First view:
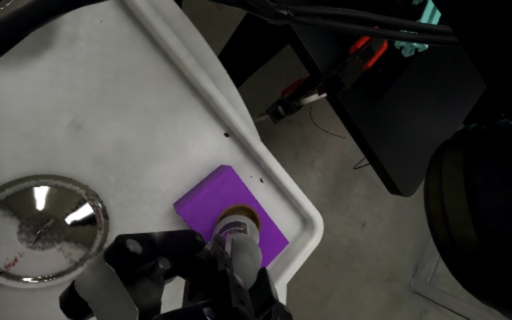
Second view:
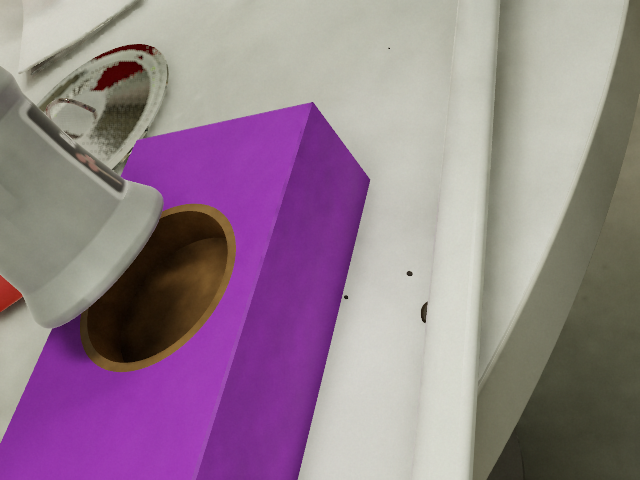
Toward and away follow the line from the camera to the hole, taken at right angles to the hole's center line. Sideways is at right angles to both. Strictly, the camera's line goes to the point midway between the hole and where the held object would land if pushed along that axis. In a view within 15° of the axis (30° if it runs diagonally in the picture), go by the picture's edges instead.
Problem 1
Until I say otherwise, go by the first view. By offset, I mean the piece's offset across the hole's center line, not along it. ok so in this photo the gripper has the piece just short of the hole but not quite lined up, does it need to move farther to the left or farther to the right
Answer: farther to the right
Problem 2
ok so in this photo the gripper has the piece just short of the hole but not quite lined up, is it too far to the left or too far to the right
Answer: too far to the left
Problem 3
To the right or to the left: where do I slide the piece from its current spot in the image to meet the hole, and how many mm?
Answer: To the right, 7 mm
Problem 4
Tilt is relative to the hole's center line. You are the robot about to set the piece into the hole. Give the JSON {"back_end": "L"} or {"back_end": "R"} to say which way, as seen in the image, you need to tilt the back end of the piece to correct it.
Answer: {"back_end": "R"}
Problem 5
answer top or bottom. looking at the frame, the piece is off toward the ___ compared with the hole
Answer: bottom
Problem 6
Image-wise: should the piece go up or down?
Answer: Up
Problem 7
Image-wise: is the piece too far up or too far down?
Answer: Too far down
